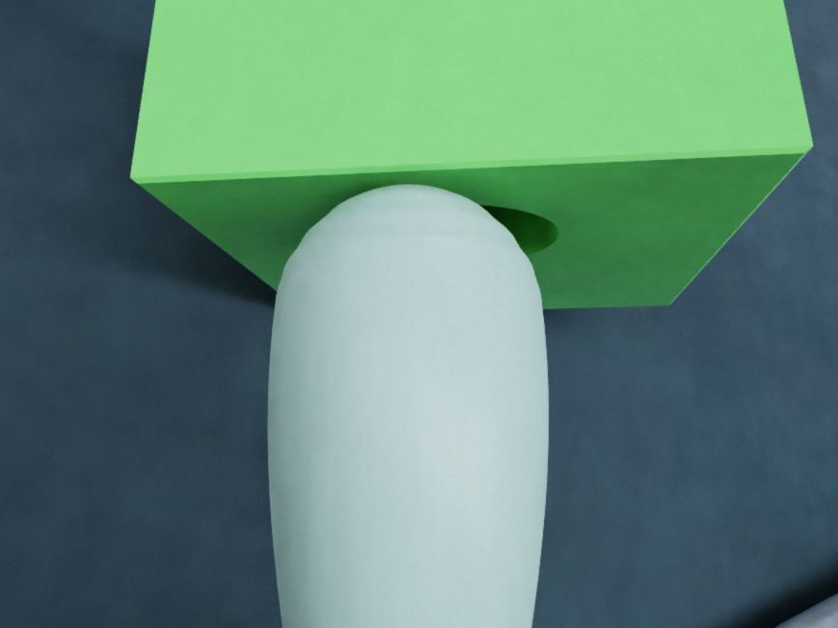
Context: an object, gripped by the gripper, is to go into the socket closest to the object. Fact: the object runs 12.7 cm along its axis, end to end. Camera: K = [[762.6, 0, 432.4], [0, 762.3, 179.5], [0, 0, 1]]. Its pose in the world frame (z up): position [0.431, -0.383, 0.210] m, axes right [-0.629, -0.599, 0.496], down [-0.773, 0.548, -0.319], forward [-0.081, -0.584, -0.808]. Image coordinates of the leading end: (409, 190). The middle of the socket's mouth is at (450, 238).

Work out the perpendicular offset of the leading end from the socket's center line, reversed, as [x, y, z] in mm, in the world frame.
[-11.1, -10.7, -15.6]
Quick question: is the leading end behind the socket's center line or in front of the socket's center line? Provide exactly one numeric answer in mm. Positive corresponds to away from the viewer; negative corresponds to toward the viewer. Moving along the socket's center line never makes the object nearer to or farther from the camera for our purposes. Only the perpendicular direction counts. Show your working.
Leading end at (409, 190), socket at (450, 238)
Gap along the axis ≈ 0.0 mm
Pushed straight in, it lands at (409, 190)
Its miss has a component of 47.8 px toward the viewer
Scale that way ≈ 2.26 px/mm
Offset = 47.8 / 2.26 = 21.2 mm
=> -21.2
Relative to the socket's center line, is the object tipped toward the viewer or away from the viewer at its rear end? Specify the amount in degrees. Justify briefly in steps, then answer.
Leading end at (409, 190)
30 mm back along its center line: (407, 437)
If it were straight, that would be at (408, 438)
The difference has a component of 0.2 px toward the viewer
At about 0.5 px/mm, that's 0.2 / 0.5 = 0.4 mm
Its rear end leans asin(0.4 / 30) = 1° that way, so its leading end points away from the viewer
=> toward, 1 degree
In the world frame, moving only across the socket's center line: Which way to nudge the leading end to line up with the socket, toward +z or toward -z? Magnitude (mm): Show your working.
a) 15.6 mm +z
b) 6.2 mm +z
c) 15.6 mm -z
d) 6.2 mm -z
Move to the right ≈ 5.6 mm, along [-0.62, -0.60, 0.50]
Move away from the viewer ≈ 21.2 mm, along [-0.36, -0.35, -0.87]
z: 5.6 × 0.5 + 21.2 × -0.87 = -15.6 mm
=> c
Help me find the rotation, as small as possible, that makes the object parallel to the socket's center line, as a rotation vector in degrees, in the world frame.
[0, 0, 0]
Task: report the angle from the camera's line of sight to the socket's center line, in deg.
73 degrees
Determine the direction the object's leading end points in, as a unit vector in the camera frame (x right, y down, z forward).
[-0.01, -0.93, 0.37]
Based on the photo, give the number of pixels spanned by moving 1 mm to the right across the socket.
6.5
